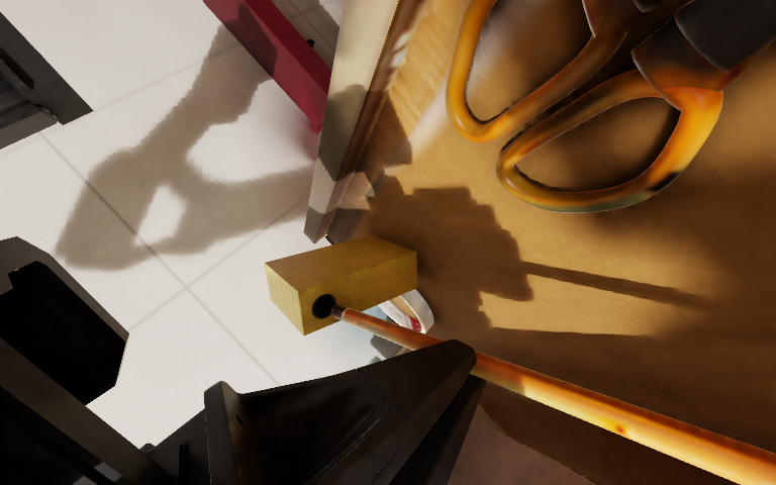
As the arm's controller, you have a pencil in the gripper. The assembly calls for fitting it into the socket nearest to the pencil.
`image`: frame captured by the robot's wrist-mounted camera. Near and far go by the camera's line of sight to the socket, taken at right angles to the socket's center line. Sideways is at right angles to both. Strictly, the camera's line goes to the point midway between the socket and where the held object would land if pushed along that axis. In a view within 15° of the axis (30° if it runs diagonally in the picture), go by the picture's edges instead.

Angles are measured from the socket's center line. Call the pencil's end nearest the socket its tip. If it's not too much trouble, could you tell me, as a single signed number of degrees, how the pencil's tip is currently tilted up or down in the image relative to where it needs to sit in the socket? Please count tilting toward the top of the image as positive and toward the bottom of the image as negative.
-10°
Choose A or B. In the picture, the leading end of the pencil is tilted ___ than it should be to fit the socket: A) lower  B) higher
A
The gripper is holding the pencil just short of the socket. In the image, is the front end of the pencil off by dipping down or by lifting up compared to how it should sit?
down
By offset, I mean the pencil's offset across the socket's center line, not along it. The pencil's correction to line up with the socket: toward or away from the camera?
Toward
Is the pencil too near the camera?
No
